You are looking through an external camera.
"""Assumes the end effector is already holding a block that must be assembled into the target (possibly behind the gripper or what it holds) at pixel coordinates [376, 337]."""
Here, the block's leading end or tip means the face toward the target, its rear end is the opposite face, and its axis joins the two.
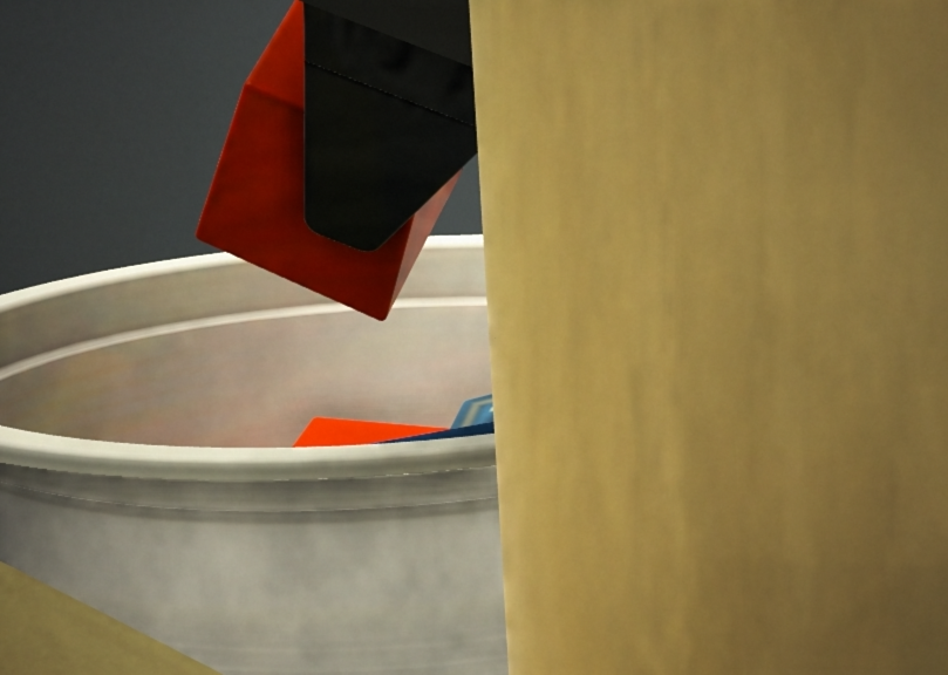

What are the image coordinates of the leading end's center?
(343, 181)

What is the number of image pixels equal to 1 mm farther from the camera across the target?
1.4

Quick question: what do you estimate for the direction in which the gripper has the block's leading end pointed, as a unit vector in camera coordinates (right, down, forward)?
[-0.34, 0.75, 0.56]

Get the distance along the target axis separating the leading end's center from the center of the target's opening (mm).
23.9 mm

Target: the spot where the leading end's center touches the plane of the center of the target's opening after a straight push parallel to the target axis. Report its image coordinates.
(353, 338)

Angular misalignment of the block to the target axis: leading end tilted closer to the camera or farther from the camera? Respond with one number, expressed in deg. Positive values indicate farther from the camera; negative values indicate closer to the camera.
26.7

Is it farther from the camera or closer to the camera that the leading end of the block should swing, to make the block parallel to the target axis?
Closer

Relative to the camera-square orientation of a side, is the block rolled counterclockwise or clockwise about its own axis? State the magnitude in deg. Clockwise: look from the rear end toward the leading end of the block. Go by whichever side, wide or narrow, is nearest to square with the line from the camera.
Clockwise, 3.9°
